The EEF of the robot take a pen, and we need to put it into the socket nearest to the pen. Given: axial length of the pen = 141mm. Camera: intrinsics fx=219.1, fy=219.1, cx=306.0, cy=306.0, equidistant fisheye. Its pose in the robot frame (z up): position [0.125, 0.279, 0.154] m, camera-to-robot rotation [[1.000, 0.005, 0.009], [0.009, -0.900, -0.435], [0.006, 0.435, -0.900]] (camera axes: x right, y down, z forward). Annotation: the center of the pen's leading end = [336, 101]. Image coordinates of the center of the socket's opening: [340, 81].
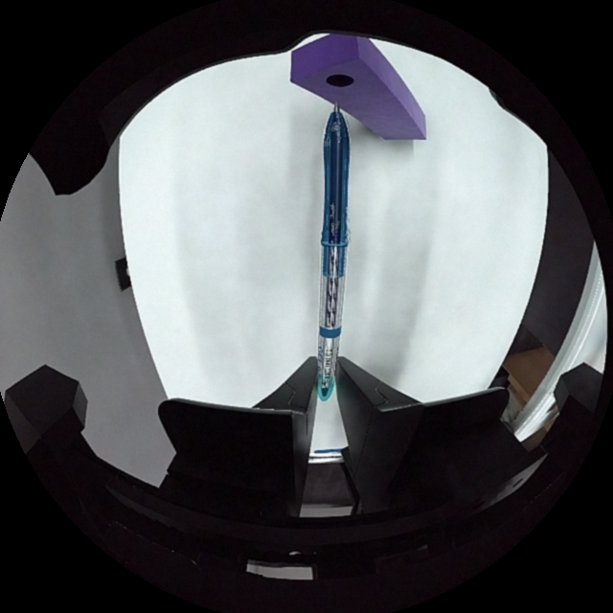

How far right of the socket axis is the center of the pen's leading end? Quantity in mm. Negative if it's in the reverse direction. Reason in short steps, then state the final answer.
Leading end at [336, 101], socket at [340, 81]
Gap along the axis ≈ 12.9 mm
Pushed straight in, it lands at [335, 75]
Its miss has a component of 4.3 px left
Scale that way ≈ 2.69 px/mm
Offset = 4.3 / 2.69 = 1.6 mm
=> -1.6
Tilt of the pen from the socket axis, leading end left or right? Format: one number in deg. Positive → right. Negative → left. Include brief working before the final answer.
Leading end at [336, 101]
50 mm back along its center line: [335, 230]
If it were straight, that would be at [334, 230]
The difference has a component of 0.2 px right
At about 2.79 px/mm, that's 0.2 / 2.79 = 0.1 mm
Its back end leans asin(0.1 / 50) = 0° that way
=> 0
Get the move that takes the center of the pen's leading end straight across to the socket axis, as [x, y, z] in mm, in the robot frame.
[2.2, 0.0, -4.2]
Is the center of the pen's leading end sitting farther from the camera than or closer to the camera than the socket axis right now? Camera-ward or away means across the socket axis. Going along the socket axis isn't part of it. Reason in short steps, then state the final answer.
Leading end at [336, 101], socket at [340, 81]
Gap along the axis ≈ 12.9 mm
Pushed straight in, it lands at [335, 75]
Its miss has a component of 5.6 px closer to the camera
Scale that way ≈ 1.25 px/mm
Offset = 5.6 / 1.25 = 4.5 mm
=> closer
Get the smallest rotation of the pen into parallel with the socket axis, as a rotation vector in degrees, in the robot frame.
[-1, 0, 0]
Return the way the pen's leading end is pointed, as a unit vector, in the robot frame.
[0.00, 1.00, 0.02]
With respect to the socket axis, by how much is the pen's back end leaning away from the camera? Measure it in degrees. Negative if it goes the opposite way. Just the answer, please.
1
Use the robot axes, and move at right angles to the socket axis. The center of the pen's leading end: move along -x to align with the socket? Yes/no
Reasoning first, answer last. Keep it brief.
Move right ≈ 1.6 mm, along [0.99, 0.00, 0.14]
Move farther from the camera ≈ 4.5 mm, along [0.14, 0.00, -0.99]
x: 1.6 × 0.99 + 4.5 × 0.14 = 2.2 mm
=> no
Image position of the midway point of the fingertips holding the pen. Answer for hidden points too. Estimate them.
[323, 366]
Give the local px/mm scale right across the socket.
2.6
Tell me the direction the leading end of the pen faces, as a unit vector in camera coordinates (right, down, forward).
[0.00, -0.89, -0.45]
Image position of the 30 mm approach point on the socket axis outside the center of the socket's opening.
[341, 145]
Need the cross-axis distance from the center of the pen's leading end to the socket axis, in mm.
4.7 mm
